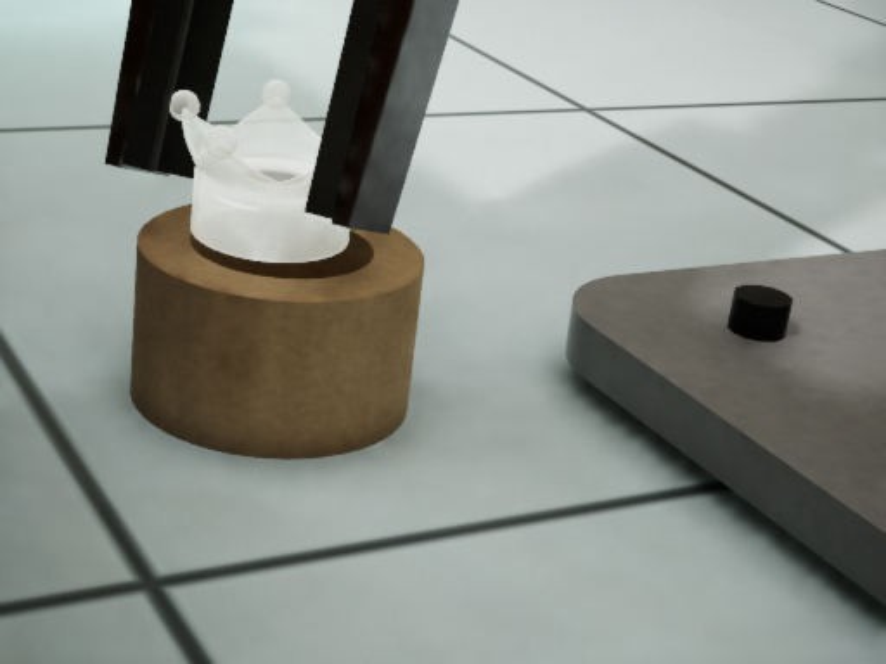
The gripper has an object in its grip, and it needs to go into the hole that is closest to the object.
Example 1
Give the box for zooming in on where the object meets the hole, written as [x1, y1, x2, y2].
[100, 50, 470, 420]
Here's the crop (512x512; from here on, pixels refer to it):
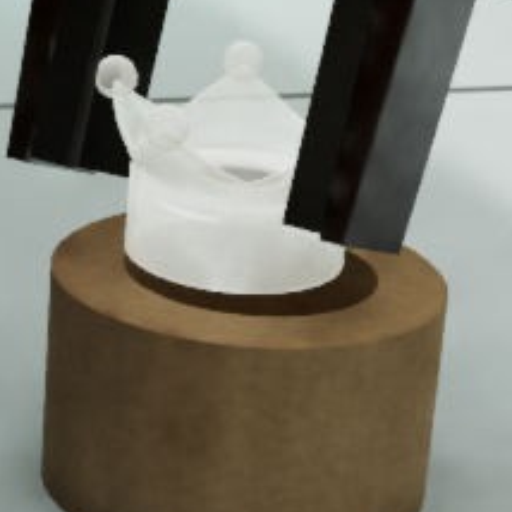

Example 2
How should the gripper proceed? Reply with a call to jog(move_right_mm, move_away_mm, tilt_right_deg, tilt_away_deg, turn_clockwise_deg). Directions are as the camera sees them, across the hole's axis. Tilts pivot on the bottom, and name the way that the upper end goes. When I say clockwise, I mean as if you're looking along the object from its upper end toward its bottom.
jog(3.2, 1.2, 0, 0, 0)

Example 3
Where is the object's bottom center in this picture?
[234, 254]

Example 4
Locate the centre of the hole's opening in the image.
[251, 269]

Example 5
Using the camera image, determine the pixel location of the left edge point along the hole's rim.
[123, 258]

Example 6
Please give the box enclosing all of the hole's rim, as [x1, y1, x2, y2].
[123, 226, 377, 316]

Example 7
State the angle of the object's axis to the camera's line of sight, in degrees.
70

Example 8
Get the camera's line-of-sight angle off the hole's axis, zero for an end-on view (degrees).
70

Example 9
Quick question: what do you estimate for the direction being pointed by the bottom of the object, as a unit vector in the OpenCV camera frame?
[-0.12, 0.91, 0.39]

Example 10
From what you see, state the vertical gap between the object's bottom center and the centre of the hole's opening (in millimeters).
3

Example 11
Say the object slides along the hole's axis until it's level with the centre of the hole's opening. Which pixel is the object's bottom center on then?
[233, 270]
